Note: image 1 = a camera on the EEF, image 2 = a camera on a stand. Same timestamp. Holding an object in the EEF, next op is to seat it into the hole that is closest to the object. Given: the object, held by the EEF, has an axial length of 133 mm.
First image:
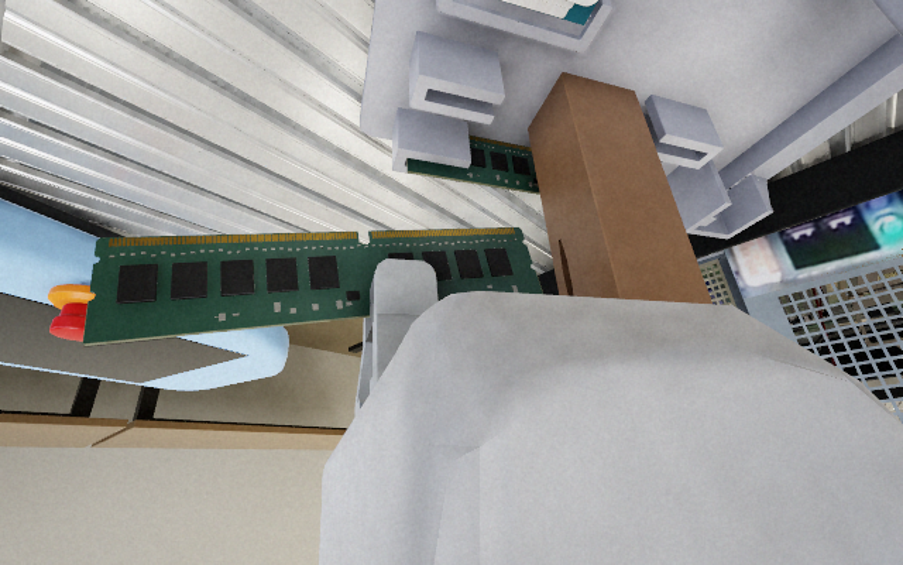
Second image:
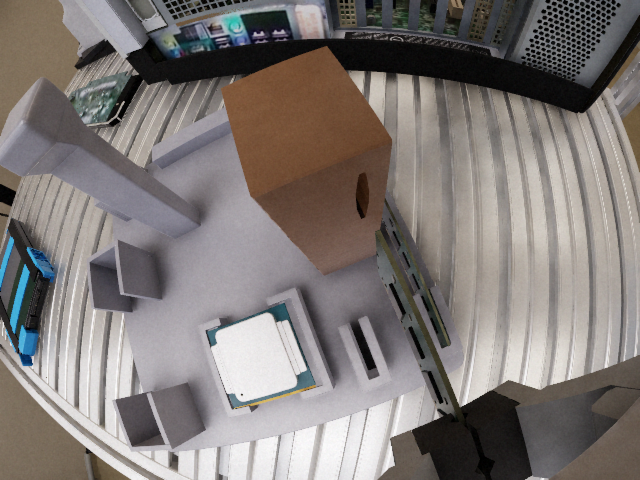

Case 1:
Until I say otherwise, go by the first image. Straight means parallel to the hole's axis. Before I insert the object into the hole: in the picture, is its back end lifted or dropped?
Dropped

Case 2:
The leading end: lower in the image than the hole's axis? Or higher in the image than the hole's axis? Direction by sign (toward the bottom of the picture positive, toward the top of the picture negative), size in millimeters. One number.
-3.2

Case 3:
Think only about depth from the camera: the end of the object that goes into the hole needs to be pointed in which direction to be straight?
Toward the camera
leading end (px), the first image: (531, 262)
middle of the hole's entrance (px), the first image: (566, 274)
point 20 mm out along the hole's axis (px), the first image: (520, 269)
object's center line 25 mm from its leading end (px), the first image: (471, 265)
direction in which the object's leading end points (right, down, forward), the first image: [0.93, -0.07, 0.36]
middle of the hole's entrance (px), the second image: (362, 199)
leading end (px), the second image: (378, 254)
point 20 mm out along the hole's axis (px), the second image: (392, 263)
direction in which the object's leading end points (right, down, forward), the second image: [-0.32, -0.83, 0.46]
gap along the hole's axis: 15.9 mm
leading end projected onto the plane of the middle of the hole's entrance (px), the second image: (356, 205)
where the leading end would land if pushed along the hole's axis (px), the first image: (568, 265)
